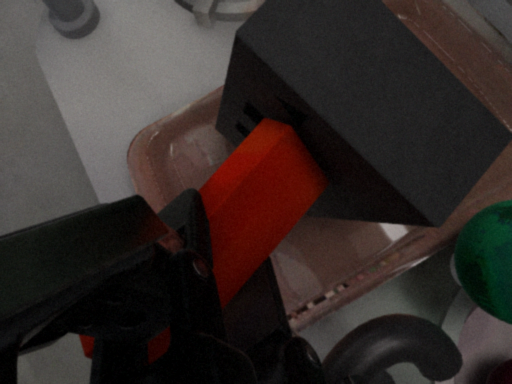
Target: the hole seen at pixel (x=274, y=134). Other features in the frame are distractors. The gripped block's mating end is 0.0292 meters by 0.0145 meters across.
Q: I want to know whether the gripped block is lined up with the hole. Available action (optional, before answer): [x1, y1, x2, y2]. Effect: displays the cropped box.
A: [180, 60, 470, 350]
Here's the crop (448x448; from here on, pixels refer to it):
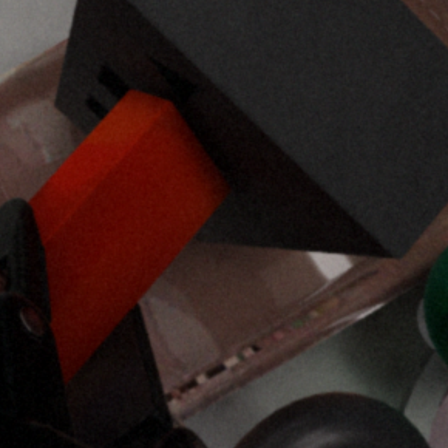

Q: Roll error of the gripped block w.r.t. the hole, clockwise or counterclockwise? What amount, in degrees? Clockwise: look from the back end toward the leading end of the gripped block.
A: Clockwise, 33.2°

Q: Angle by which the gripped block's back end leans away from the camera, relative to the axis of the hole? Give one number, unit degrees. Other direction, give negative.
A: -0.5

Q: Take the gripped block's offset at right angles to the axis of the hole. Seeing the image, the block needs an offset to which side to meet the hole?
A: The left

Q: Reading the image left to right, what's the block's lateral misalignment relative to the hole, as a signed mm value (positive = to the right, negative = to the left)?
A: +10.3 mm

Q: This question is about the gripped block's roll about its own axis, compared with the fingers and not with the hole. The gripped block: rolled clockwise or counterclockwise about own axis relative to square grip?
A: Clockwise

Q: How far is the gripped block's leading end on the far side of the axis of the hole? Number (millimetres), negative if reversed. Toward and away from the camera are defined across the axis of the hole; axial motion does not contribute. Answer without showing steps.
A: -15.1

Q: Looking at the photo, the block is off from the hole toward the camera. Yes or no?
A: Yes

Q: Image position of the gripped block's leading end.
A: (183, 139)

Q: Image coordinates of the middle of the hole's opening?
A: (145, 114)

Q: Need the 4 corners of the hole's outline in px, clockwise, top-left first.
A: (103, 61), (199, 153), (182, 160), (95, 78)

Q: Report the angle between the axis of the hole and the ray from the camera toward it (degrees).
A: 74.9°

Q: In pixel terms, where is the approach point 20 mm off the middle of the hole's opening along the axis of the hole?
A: (89, 174)

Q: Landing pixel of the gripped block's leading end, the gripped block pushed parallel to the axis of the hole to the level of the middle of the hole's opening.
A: (190, 131)

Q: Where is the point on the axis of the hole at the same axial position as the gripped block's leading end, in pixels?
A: (138, 121)

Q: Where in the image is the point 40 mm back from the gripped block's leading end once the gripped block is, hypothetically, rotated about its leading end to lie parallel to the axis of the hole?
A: (58, 278)
